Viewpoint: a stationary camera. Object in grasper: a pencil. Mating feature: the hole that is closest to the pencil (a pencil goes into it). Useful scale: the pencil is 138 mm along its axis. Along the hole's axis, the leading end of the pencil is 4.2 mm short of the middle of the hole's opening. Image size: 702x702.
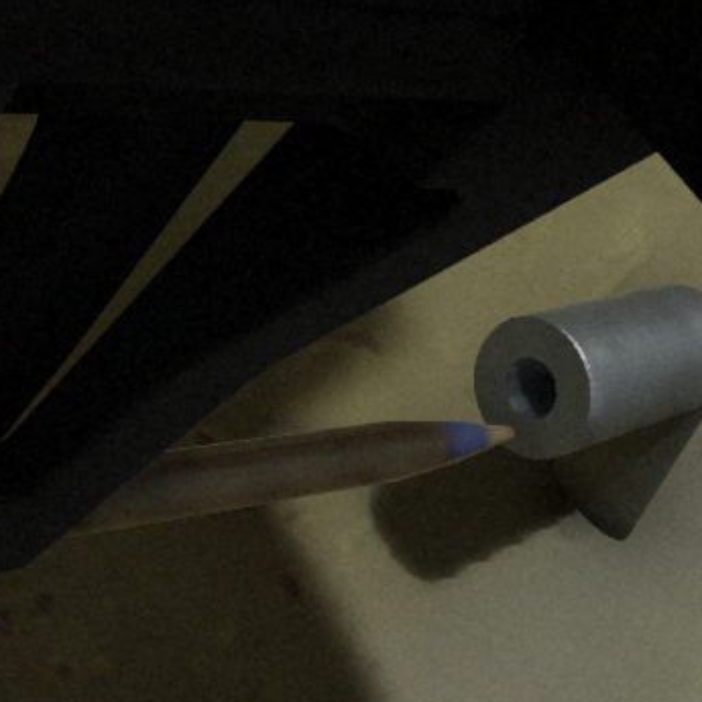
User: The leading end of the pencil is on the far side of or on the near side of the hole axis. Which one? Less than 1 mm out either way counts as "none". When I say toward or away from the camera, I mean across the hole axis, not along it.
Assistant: far side
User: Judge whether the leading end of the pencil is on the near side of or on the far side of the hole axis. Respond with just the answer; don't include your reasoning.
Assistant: far side
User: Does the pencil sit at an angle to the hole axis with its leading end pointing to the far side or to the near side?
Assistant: near side
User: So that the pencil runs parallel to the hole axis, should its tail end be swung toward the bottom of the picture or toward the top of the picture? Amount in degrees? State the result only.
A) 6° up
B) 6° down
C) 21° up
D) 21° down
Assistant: B
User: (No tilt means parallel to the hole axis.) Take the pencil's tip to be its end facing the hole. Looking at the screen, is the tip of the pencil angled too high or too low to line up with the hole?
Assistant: Too low
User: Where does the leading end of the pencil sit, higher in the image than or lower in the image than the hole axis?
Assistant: lower
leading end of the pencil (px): [509, 432]
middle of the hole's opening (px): [530, 388]
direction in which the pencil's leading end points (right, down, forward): [0.74, -0.13, 0.66]
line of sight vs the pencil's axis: 47°
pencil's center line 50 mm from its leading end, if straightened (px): [204, 529]
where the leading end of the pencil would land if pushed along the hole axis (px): [529, 426]
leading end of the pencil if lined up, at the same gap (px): [510, 394]
